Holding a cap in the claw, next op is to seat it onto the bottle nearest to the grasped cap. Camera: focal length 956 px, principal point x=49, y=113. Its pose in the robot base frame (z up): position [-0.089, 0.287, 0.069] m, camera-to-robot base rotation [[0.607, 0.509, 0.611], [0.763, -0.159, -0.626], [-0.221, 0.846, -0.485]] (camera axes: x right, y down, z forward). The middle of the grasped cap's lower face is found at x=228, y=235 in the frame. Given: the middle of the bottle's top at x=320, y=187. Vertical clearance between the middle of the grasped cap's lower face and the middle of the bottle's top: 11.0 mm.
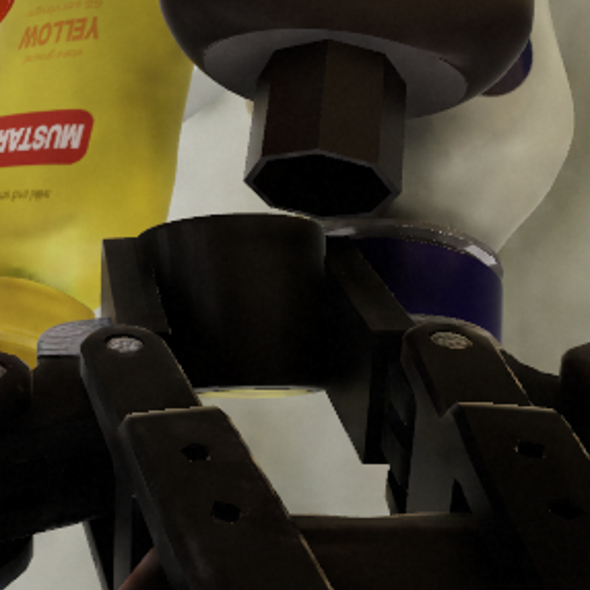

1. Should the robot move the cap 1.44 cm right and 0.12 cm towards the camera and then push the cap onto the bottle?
Not yet. Tilt the cap's rear end 12° left and 11° towards the camera, pivoting on its leading end. Then make that move, and guide it straight on.
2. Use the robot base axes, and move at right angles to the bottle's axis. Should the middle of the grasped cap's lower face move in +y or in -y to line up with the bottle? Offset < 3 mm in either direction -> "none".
+y
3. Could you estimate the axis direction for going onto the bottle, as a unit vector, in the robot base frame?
[0.00, 0.00, -1.00]
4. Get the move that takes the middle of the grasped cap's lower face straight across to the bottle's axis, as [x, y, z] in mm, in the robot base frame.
[6.1, 13.1, 0.0]
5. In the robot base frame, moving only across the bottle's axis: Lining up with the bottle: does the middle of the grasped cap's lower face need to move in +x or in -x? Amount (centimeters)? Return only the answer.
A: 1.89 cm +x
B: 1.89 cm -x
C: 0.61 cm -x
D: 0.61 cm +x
D
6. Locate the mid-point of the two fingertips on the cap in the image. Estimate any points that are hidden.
x=221, y=289
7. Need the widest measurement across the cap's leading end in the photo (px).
188 px
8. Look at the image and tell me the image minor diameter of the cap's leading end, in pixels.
42 px
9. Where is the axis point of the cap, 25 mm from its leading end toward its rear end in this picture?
x=240, y=385
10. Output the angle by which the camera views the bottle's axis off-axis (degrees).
62°
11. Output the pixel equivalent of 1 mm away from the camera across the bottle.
2.7
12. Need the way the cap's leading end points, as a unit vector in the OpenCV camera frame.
[-0.01, -0.94, 0.35]
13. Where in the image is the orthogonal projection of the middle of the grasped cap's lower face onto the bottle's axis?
x=314, y=245
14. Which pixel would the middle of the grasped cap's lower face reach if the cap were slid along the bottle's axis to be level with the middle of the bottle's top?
x=236, y=179
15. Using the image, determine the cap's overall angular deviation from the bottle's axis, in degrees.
16°
